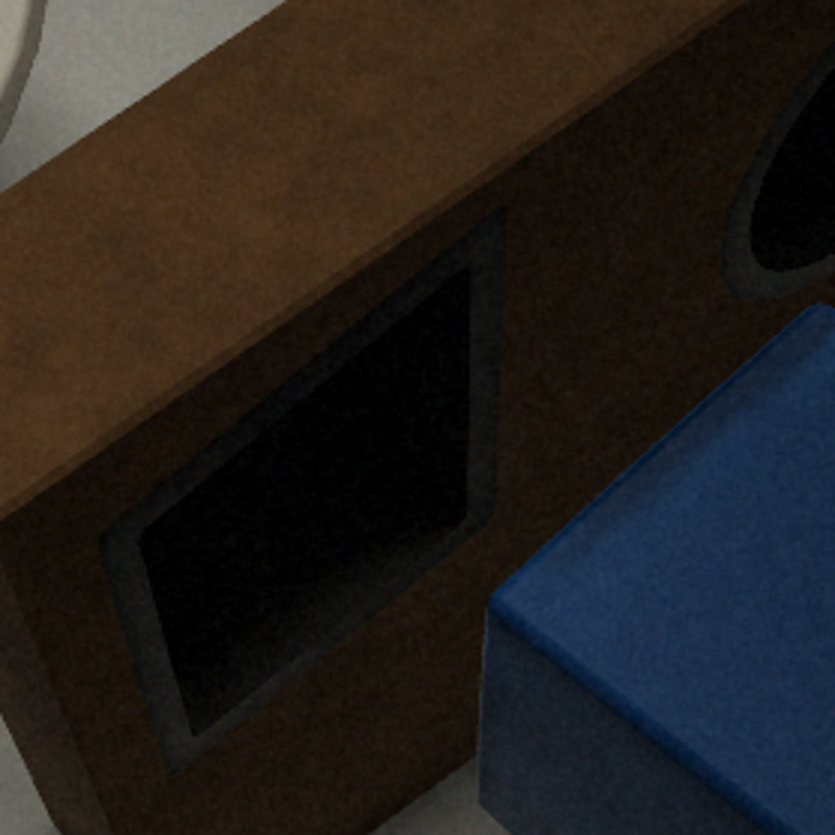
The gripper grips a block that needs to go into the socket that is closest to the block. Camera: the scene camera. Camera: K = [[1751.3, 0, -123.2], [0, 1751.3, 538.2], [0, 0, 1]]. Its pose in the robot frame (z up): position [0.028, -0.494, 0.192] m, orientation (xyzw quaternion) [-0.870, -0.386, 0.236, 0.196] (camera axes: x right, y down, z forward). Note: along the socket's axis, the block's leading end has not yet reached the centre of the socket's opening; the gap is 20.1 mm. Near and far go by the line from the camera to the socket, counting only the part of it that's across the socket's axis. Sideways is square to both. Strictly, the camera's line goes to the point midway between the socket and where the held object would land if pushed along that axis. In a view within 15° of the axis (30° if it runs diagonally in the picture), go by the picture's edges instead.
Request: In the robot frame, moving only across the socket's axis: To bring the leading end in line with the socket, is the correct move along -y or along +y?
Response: -y
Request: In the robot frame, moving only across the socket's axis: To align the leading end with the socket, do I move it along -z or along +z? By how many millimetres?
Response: -z, 6.3 mm
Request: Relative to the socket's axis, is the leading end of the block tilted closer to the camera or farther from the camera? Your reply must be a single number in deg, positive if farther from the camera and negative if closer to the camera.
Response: -1.5
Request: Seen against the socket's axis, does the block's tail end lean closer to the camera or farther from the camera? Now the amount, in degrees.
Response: farther, 1.5°
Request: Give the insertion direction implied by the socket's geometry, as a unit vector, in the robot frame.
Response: [-0.99, 0.10, 0.00]
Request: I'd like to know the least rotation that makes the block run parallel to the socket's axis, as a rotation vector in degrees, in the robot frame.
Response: [0, 0, -4]
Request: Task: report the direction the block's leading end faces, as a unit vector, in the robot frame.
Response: [-1.00, 0.03, 0.00]
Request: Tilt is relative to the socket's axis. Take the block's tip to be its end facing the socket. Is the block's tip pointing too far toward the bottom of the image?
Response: Yes
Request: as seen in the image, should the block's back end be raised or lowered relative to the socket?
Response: it should be lowered.
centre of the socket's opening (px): (318, 525)
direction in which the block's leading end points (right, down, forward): [-0.57, -0.60, 0.57]
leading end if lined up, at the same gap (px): (497, 700)
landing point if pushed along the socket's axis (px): (425, 403)
